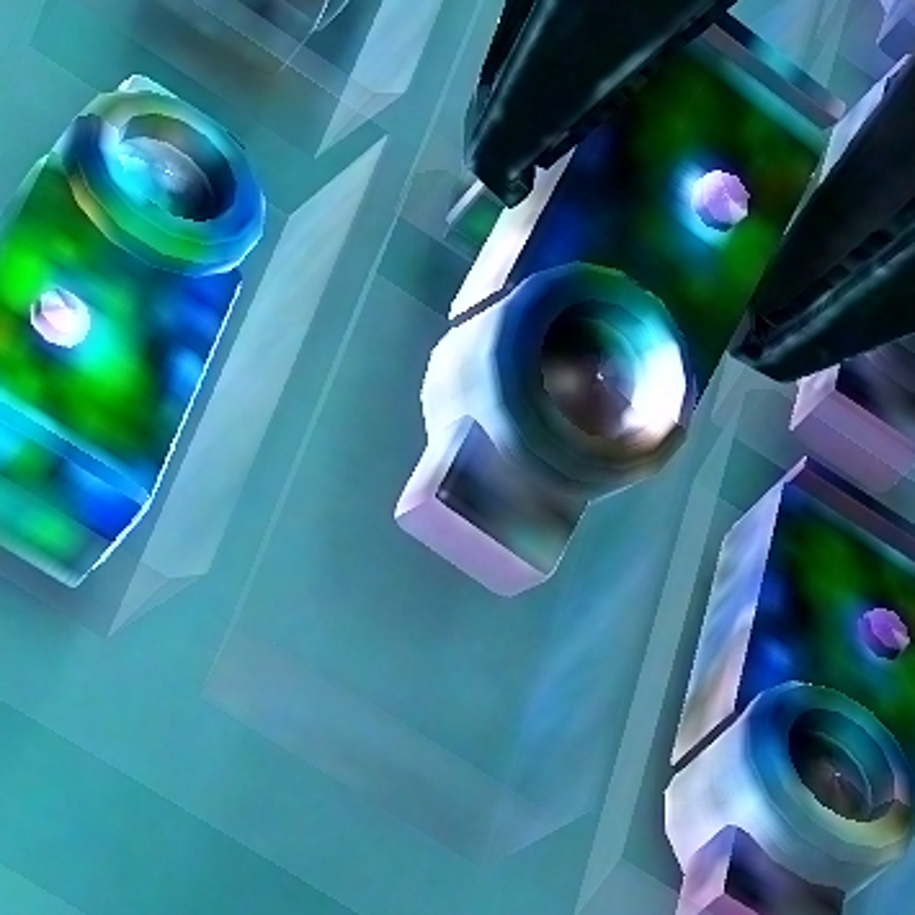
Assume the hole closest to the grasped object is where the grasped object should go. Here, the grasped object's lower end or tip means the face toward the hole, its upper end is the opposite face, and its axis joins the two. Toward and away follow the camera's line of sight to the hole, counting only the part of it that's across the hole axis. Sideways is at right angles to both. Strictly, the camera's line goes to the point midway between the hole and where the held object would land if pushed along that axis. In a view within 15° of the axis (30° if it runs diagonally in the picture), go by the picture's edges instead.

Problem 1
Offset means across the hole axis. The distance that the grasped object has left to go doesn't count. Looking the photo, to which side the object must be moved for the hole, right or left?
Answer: Right

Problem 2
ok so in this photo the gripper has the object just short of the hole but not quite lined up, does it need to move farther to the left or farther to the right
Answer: farther to the right

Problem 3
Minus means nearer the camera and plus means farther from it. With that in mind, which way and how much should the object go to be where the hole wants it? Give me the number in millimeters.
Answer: -1 mm

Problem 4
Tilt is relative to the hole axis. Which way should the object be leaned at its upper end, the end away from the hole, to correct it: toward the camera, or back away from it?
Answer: Back away from it
